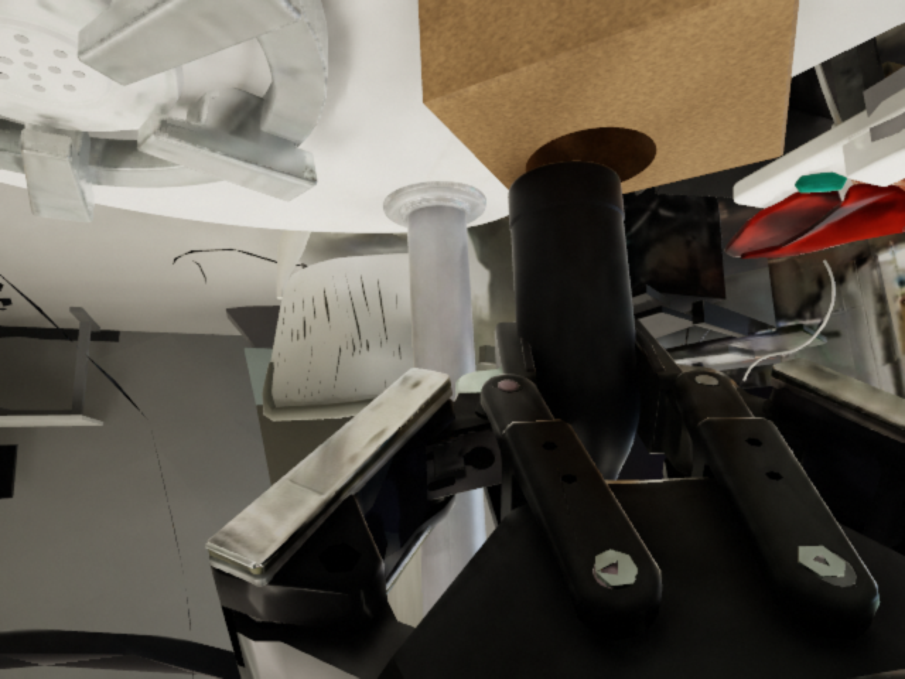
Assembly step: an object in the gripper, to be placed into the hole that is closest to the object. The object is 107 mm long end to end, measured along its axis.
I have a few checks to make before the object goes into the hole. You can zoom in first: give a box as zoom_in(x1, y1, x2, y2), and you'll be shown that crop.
zoom_in(390, 100, 820, 530)
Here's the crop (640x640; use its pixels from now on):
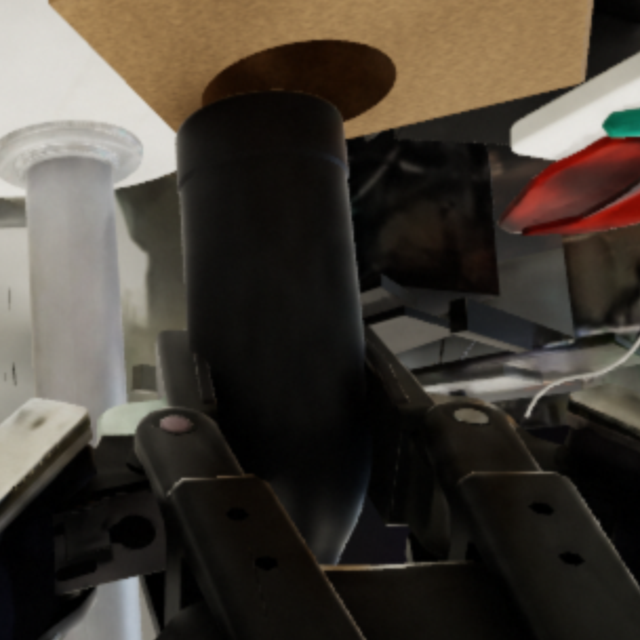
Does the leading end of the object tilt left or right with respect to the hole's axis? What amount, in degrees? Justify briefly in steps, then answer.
Leading end at [257, 126]
50 mm back along its center line: [276, 382]
If it were straight, that would be at [281, 382]
The difference has a component of 4.8 px left
At about 5.63 px/mm, that's 4.8 / 5.63 = 0.9 mm
Its rear end leans asin(0.9 / 50) = 1° that way, so its leading end points right
Final answer: 1 deg right
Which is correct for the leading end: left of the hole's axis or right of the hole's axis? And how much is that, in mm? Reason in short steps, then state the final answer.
Leading end at [257, 126], hole at [296, 93]
Gap along the axis ≈ 0.7 mm
Pushed straight in, it lands at [256, 122]
Its miss has a component of 42.7 px left
Scale that way ≈ 5.52 px/mm
Offset = 42.7 / 5.52 = 7.7 mm
Final answer: 7.7 mm left
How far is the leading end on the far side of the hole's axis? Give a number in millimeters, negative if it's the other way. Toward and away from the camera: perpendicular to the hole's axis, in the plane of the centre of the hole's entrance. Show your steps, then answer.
Leading end at [257, 126], hole at [296, 93]
Gap along the axis ≈ 0.7 mm
Pushed straight in, it lands at [256, 122]
Its miss has a component of 22.8 px farther from the camera
Scale that way ≈ 2.4 px/mm
Offset = 22.8 / 2.4 = 9.5 mm
Final answer: 9.5
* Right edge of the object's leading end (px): [343, 114]
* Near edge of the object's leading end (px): [251, 86]
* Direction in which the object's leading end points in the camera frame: [-0.03, -0.98, 0.19]
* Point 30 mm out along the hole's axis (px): [313, 252]
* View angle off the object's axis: 65 deg
